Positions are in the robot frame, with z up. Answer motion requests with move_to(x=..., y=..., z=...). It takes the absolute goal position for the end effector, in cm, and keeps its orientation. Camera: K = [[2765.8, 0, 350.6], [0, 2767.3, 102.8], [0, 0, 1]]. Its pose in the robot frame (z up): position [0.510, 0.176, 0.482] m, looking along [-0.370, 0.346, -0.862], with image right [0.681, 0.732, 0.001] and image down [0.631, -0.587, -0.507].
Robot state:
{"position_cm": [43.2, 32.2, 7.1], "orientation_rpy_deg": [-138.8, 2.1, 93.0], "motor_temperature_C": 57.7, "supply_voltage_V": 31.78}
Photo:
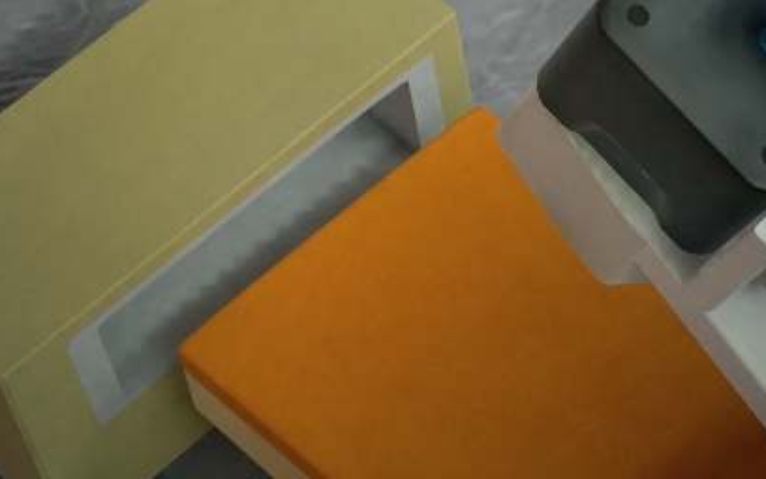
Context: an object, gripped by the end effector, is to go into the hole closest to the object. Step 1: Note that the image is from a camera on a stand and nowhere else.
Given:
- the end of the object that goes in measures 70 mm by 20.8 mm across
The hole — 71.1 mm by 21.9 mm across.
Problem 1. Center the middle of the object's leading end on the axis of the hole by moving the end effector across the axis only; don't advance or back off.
move_to(x=43.2, y=31.5, z=7.3)
